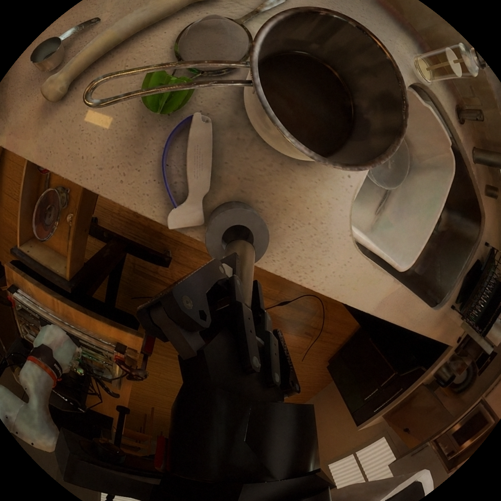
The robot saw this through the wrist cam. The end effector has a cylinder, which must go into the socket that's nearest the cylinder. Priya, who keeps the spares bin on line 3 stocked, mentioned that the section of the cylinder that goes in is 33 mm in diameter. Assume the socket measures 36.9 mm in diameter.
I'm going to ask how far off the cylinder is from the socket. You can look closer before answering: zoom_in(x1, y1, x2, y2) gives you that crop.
zoom_in(200, 210, 300, 310)
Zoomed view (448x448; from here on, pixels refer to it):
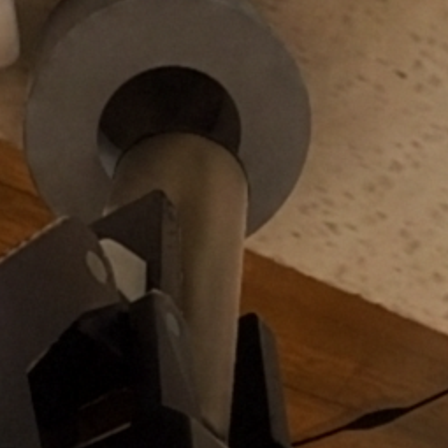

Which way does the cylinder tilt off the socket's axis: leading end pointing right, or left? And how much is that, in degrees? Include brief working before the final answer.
Leading end at (181, 184)
10 mm back along its center line: (176, 210)
If it were straight, that would be at (186, 202)
The difference has a component of 11.7 px left
At about 4.36 px/mm, that's 11.7 / 4.36 = 2.7 mm
Its rear end leans asin(2.7 / 10) = 16° that way, so its leading end points right
So: right, 16°

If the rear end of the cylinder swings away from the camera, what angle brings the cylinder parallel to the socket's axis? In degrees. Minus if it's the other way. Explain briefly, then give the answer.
Leading end at (181, 184)
10 mm back along its center line: (176, 210)
If it were straight, that would be at (186, 202)
The difference has a component of 5.5 px away from the camera
At about 3.92 px/mm, that's 5.5 / 3.92 = 1.4 mm
Its rear end leans asin(1.4 / 10) = 8° that way, so its leading end points toward the camera
So: -8

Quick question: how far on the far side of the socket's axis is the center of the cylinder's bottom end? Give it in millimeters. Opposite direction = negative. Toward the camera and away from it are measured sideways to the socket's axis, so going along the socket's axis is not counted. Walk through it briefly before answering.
Leading end at (181, 184), socket at (169, 136)
Gap along the axis ≈ 14.9 mm
Pushed straight in, it lands at (174, 161)
Its miss has a component of 25.3 px away from the camera
Scale that way ≈ 3.68 px/mm
Offset = 25.3 / 3.68 = 6.9 mm
So: 6.9
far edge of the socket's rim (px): (188, 199)
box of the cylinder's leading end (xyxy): [113, 126, 249, 238]
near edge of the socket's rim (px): (149, 68)
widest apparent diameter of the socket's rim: 146 px
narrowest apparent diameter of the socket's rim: 135 px
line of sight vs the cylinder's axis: 36°
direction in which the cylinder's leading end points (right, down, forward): [0.07, -0.58, 0.81]
